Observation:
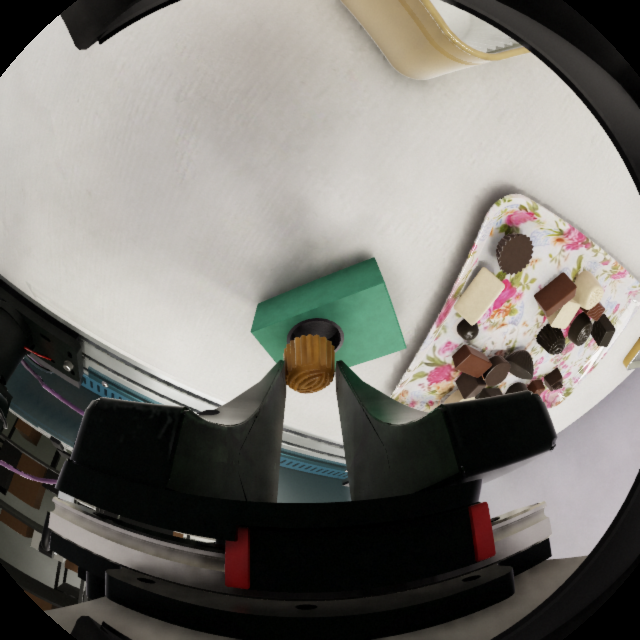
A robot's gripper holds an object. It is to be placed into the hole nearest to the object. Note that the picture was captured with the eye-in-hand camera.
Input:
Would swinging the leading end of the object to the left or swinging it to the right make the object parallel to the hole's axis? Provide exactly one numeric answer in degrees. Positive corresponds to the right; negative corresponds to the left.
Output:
+1
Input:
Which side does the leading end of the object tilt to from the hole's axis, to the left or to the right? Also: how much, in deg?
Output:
left, 1°
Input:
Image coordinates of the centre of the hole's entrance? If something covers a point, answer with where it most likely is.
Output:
[315, 340]
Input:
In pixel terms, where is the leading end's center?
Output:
[309, 352]
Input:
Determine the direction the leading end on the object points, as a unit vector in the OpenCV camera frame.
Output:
[-0.04, -0.64, 0.77]
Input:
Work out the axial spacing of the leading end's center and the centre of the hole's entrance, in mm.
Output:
10 mm
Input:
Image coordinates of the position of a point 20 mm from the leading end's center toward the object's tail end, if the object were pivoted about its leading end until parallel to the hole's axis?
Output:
[308, 380]
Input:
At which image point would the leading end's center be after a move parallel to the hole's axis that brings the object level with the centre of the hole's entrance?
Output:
[309, 340]
